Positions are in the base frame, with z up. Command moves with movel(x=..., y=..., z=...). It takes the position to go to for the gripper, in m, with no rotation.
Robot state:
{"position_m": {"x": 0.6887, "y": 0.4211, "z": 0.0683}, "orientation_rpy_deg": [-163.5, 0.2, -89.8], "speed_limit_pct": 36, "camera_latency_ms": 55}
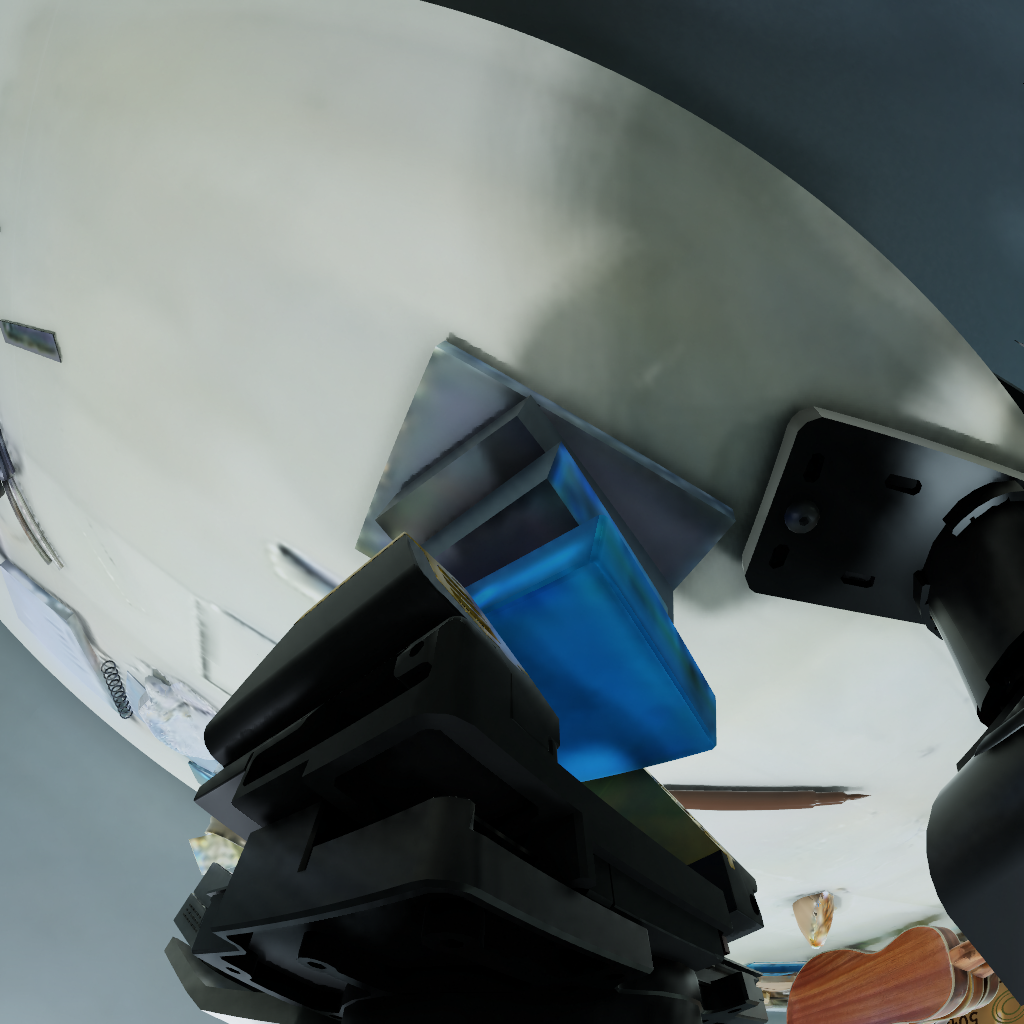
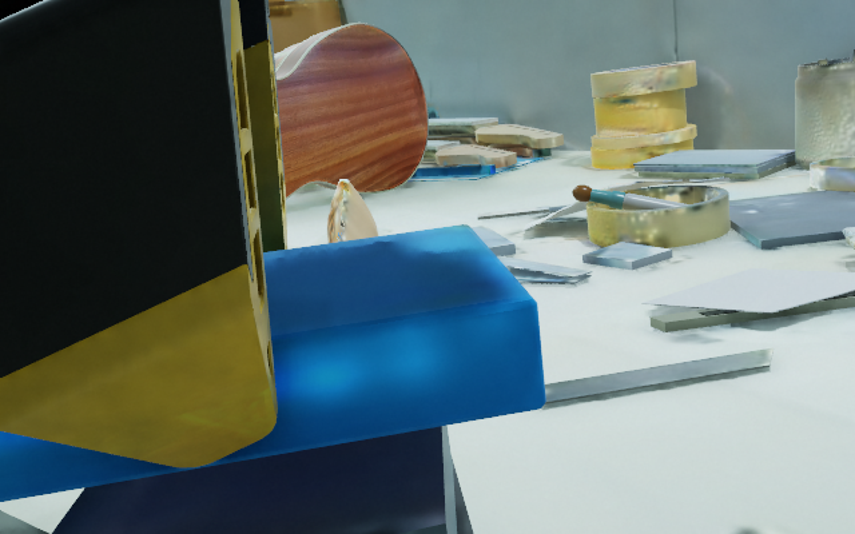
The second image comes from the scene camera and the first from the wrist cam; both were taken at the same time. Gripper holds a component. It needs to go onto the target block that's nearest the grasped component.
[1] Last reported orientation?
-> [-163.5, 0.2, -89.8]

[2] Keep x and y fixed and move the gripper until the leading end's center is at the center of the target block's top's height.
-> movel(x=0.6887, y=0.4211, z=0.0549)

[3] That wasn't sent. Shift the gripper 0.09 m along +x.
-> movel(x=0.7787, y=0.4211, z=0.0683)
